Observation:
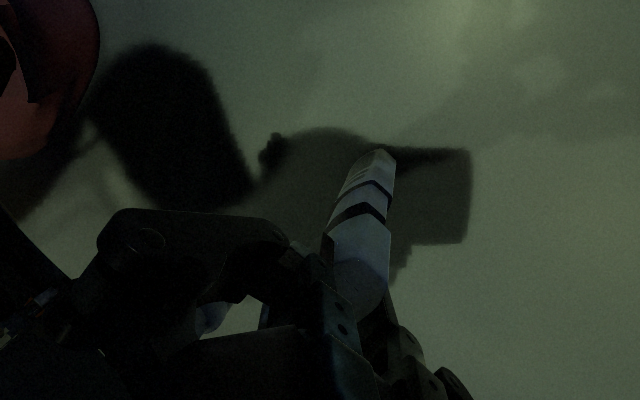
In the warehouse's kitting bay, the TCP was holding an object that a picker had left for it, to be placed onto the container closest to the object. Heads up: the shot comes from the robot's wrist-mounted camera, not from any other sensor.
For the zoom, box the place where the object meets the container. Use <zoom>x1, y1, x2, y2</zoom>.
<zoom>290, 160, 440, 310</zoom>
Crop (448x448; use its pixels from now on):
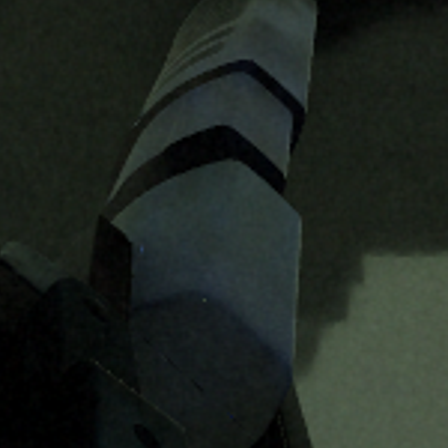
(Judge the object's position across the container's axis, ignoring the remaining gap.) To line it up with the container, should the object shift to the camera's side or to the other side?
the camera's side
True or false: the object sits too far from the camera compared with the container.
True
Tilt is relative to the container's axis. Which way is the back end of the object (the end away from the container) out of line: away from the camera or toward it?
Toward it
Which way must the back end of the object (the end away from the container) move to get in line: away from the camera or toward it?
Away from the camera
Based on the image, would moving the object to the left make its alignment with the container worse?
No
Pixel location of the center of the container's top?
[183, 218]
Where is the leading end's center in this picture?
[182, 264]
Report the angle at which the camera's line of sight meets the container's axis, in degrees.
31
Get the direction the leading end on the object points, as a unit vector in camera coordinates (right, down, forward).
[0.23, -0.37, 0.90]
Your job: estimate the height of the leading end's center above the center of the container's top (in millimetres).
6.7
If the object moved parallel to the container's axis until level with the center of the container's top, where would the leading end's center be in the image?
[188, 245]
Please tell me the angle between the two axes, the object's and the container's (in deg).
2
